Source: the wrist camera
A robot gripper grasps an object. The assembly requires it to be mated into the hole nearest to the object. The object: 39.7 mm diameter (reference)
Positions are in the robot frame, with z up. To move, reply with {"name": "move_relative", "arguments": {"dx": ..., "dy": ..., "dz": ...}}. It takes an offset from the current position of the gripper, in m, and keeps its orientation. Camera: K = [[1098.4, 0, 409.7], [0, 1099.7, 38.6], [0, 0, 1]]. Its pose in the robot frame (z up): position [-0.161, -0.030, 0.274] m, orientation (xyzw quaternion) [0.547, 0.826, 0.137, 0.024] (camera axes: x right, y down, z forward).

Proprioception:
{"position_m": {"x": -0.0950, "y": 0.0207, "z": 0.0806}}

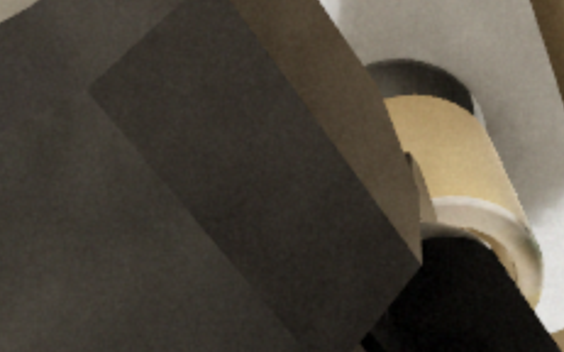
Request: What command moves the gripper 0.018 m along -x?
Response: {"name": "move_relative", "arguments": {"dx": -0.0180, "dy": 0.0000, "dz": 0.0000}}
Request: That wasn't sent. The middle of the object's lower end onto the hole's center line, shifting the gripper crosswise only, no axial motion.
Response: {"name": "move_relative", "arguments": {"dx": -0.0022, "dy": -0.0019, "dz": 0.0000}}
